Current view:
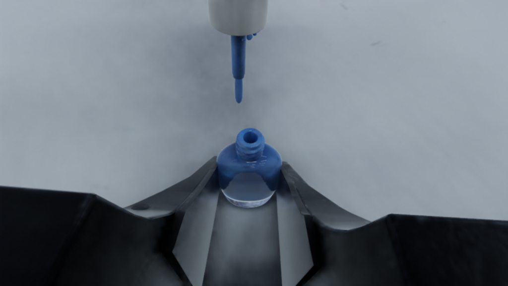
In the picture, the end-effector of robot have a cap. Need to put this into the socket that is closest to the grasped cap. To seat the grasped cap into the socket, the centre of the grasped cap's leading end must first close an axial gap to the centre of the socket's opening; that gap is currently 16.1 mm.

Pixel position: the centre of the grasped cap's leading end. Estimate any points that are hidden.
[238, 102]
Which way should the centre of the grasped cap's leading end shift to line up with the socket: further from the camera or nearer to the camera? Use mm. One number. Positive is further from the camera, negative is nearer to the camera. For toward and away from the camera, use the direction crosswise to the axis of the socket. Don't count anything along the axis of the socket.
-5
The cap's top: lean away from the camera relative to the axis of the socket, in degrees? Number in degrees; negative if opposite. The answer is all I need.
-1
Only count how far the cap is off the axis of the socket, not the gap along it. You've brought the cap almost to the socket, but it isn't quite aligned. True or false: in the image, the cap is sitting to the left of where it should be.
True
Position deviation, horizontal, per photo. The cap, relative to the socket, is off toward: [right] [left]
Left
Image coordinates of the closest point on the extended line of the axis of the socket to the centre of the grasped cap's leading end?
[251, 111]
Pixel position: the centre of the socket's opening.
[250, 137]
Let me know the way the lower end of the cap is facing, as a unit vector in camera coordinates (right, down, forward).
[-0.04, 0.57, 0.82]
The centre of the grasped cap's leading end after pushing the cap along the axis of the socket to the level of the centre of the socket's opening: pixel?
[238, 128]
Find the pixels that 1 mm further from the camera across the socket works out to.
1.9
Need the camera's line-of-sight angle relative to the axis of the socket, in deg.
37
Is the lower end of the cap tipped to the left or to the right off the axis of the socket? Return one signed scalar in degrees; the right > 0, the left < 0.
0
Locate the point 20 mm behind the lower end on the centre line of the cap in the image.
[238, 60]
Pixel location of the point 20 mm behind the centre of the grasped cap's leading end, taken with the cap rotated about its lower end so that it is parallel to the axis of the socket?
[238, 59]
